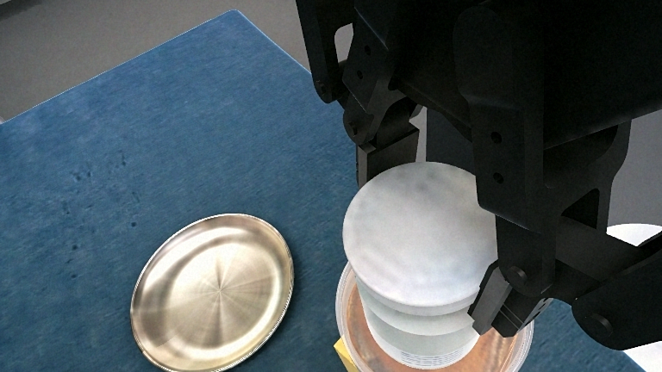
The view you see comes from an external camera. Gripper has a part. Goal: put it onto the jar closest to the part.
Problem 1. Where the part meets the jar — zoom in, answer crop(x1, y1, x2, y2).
crop(310, 100, 550, 340)
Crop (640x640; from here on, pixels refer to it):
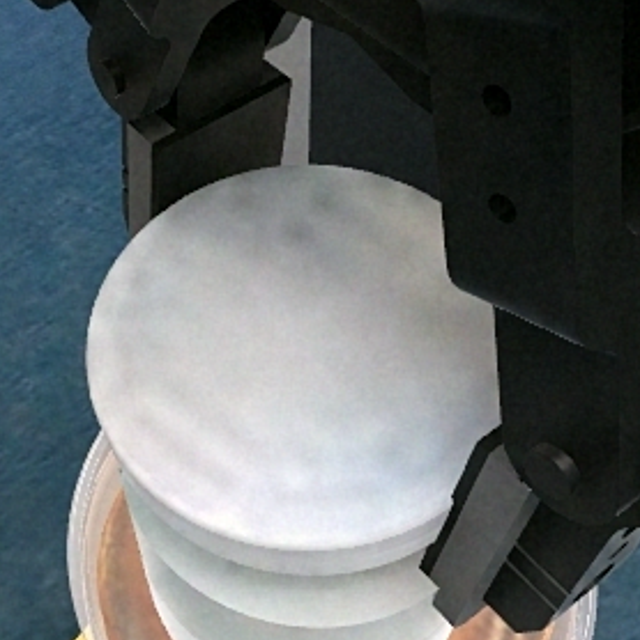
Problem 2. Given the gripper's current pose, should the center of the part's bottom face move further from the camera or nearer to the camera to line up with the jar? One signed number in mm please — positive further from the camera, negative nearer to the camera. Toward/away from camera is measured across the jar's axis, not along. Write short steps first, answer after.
Lower end at [301, 372], jar at [302, 438]
Gap along the axis ≈ 7.2 mm
Pushed straight on, it lands at [300, 399]
Its miss has a component of 39.4 px further from the camera
Scale that way ≈ 6.88 px/mm
Offset = 39.4 / 6.88 = 5.7 mm
Answer: -5.7
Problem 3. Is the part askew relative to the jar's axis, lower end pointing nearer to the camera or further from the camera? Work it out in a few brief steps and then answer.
If it were straight, the part would be seen about 29° from end-on
It's seen about 27° from end-on
Its tail end leans 29 - 27 = 2° nearer to the camera, so its lower end points further from the camera
Answer: Further
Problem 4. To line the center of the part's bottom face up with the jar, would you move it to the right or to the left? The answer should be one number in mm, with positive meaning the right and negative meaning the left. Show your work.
Lower end at [301, 372], jar at [302, 438]
Gap along the axis ≈ 7.2 mm
Pushed straight on, it lands at [300, 399]
Its miss has a component of 2.4 px to the left
Scale that way ≈ 7.85 px/mm
Offset = 2.4 / 7.85 = 0.3 mm
Answer: 0.3
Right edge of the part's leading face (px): [521, 376]
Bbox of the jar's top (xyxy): [118, 284, 501, 625]
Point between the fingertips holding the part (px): [332, 392]
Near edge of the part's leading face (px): [298, 576]
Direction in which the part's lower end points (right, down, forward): [0.23, 0.56, 0.80]
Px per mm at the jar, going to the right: 7.9
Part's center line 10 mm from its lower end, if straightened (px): [301, 331]
